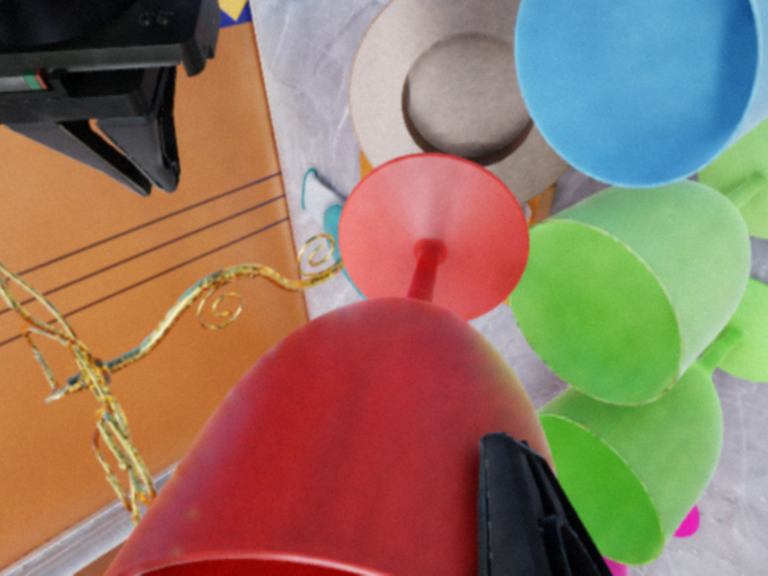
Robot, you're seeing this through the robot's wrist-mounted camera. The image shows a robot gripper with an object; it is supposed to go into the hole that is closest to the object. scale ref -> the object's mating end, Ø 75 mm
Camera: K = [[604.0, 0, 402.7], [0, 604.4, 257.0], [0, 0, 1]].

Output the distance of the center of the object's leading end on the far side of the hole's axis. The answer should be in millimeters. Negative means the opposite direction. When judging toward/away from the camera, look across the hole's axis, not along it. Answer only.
20.3

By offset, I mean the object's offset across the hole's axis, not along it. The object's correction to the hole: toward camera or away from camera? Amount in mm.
Toward camera, 20.3 mm.

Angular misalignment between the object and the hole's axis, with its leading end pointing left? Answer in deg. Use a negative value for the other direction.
-1

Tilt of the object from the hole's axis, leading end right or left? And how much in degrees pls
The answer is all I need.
Right, 1°

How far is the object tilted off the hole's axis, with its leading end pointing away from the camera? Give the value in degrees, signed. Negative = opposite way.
1

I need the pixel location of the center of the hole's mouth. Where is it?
(469, 104)

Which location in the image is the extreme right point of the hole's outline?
(537, 113)

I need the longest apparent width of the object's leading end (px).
191 px

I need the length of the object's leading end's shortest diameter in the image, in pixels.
169 px

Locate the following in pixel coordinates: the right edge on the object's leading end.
(527, 259)

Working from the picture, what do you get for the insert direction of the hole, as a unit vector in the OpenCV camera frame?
[0.13, -0.48, 0.87]

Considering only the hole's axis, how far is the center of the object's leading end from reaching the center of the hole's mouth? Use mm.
Unclear from nearly end-on: roughly 112 to 149 mm. A look from the side would settle it.

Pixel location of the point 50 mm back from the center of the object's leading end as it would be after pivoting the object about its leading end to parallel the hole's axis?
(419, 315)

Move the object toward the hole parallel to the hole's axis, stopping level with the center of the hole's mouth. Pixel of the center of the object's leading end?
(451, 136)
